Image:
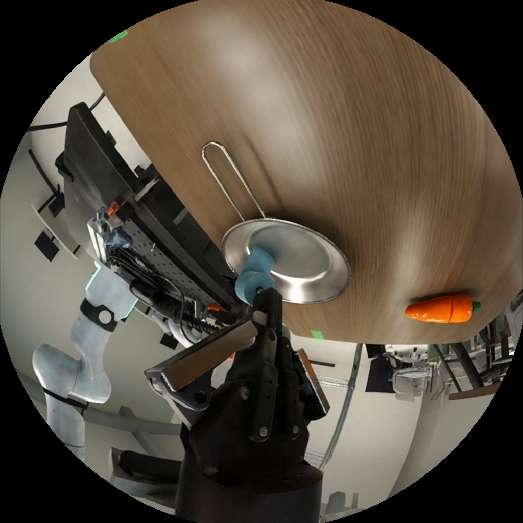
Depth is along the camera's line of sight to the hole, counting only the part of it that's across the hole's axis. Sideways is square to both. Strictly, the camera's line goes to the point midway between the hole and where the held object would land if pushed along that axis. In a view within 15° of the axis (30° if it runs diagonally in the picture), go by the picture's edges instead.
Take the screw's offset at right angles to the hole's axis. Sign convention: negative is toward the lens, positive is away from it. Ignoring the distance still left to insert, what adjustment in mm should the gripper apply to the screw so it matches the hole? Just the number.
1.9
